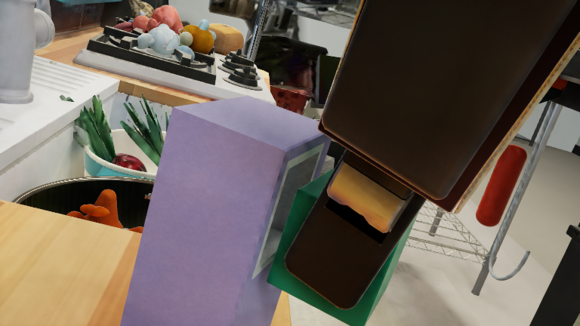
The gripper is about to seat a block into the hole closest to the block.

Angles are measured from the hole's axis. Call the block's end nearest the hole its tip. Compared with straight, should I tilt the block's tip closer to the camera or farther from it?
Closer to the camera.

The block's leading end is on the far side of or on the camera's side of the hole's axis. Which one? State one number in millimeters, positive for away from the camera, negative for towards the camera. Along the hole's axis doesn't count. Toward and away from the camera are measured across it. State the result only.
1.1

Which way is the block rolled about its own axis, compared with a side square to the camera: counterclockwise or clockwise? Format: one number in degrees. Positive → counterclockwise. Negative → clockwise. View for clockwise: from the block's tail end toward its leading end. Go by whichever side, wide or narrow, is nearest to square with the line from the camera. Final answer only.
24.3

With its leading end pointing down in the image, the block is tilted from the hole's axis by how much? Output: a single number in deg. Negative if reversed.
-2.6

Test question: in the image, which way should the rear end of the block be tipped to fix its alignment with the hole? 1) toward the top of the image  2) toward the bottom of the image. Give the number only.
1

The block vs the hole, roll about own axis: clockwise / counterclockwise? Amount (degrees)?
2.2° counterclockwise

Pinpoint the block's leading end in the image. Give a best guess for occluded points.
(300, 221)

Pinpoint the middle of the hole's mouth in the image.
(290, 206)

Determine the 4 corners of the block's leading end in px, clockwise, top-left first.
(296, 189), (332, 167), (303, 248), (265, 282)

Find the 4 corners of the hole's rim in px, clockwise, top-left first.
(288, 169), (319, 151), (292, 236), (257, 268)

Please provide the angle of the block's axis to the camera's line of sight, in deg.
76.5

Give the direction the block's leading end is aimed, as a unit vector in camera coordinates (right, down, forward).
[-0.87, -0.39, 0.29]

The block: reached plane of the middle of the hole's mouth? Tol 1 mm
no

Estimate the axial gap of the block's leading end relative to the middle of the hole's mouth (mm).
4.2

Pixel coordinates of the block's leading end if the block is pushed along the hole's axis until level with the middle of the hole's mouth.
(287, 216)

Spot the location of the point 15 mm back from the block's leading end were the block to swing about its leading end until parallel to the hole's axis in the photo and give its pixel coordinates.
(347, 241)
